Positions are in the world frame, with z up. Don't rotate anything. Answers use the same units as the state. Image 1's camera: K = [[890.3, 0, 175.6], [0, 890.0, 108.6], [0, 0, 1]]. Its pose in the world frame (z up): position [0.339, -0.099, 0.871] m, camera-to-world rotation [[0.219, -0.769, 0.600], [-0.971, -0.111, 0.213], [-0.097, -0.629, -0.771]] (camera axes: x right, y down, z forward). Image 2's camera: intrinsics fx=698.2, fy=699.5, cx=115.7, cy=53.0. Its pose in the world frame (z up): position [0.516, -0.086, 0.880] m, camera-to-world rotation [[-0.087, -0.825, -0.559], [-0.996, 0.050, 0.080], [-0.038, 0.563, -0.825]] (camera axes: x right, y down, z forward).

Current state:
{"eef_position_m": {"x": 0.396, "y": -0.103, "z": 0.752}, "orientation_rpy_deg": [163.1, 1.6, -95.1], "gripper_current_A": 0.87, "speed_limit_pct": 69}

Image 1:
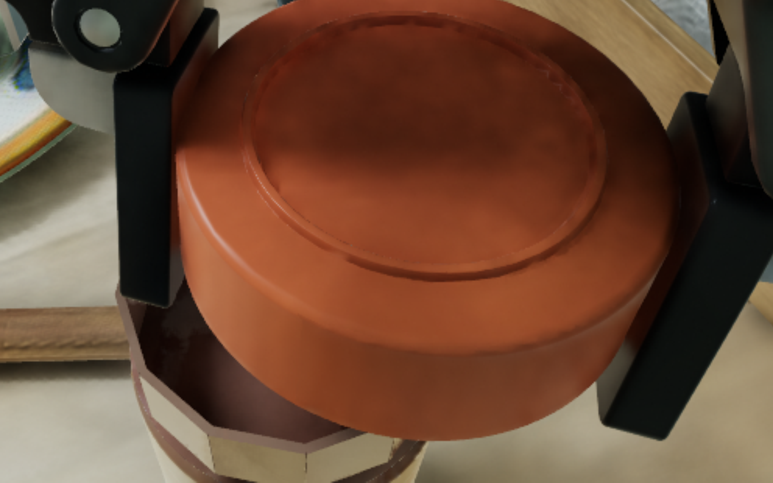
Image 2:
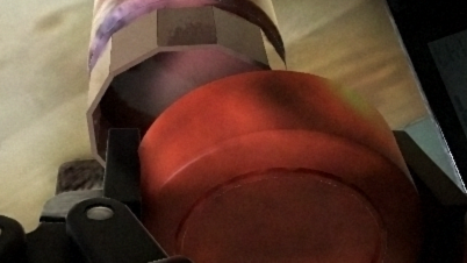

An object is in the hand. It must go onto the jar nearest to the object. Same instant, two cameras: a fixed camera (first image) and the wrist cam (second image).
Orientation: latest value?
[163.1, 1.6, -95.1]
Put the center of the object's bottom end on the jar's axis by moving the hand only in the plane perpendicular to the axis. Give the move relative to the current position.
{"x": 0.000, "y": 0.015, "z": 0.000}
